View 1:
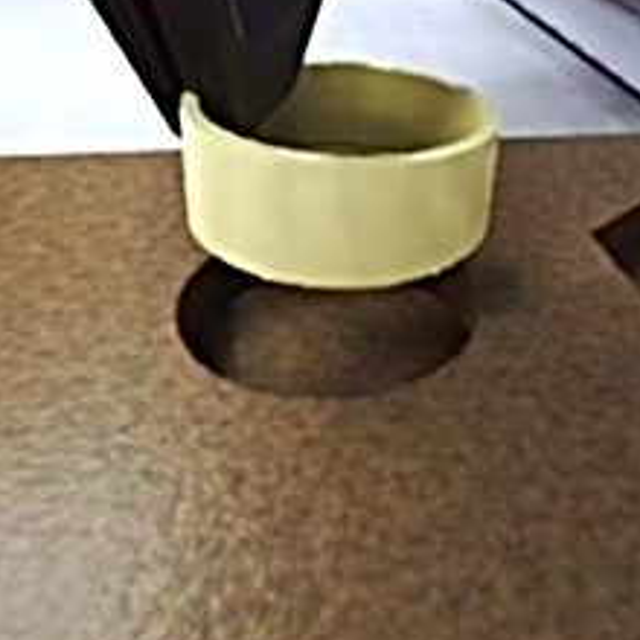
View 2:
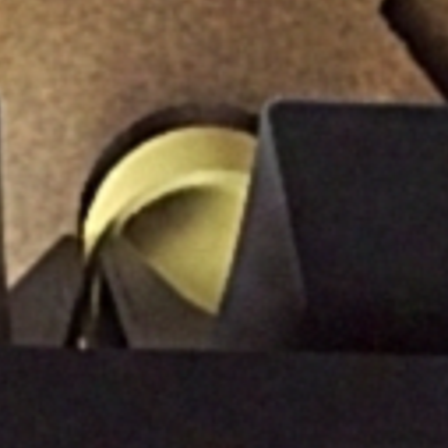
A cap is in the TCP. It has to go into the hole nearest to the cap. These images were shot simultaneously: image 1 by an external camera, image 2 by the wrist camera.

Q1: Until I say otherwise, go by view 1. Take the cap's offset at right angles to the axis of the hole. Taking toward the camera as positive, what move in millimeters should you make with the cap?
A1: 2 mm
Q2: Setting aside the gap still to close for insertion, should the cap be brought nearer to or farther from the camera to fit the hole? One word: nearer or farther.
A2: nearer
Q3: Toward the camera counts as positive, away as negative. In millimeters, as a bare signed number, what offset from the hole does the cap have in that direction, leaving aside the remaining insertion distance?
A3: -2
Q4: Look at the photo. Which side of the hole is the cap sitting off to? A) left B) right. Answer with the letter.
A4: B
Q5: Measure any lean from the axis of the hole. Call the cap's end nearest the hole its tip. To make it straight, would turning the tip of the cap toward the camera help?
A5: No
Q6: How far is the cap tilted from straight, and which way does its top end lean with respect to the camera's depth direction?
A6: 2 degrees, top end away from the camera
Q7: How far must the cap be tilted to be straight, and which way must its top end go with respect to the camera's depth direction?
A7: 2 degrees, top end toward the camera
